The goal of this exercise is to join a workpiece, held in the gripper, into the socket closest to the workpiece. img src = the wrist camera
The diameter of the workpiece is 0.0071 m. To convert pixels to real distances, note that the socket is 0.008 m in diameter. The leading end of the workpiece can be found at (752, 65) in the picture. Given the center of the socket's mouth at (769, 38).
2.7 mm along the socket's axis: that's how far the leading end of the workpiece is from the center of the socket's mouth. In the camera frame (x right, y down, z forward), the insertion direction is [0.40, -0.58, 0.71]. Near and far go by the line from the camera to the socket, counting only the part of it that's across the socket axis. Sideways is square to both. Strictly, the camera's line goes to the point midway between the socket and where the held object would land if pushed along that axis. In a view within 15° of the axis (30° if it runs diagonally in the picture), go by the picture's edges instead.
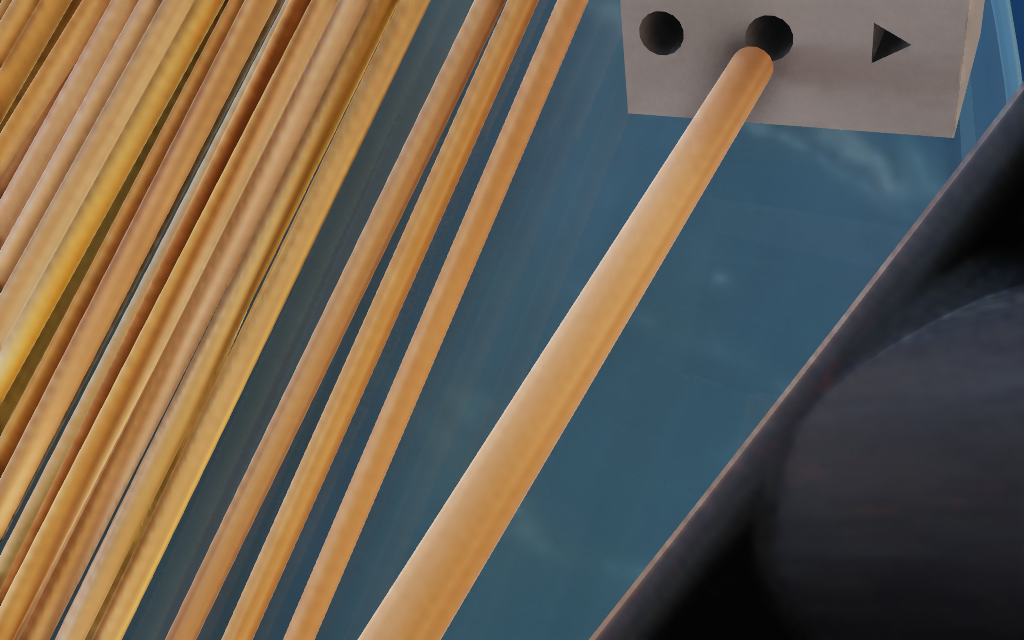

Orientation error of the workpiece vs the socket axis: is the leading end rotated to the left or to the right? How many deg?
0.5 degrees right
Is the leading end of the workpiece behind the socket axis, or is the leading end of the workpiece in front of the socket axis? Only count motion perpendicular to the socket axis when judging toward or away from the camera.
behind
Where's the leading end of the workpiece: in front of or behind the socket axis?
behind
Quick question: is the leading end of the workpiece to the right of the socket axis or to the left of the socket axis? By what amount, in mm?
0.0 mm
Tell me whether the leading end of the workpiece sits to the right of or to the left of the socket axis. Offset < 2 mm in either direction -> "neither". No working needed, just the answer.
neither
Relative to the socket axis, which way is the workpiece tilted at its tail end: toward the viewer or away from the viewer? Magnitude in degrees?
0.6 degrees away
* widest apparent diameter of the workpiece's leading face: 43 px
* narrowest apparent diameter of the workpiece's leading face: 39 px
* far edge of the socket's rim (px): (757, 57)
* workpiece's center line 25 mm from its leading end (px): (710, 134)
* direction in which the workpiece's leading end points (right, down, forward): [0.41, -0.58, 0.70]
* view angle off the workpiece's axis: 28.2 degrees
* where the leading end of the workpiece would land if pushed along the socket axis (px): (756, 58)
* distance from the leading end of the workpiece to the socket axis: 4.2 mm
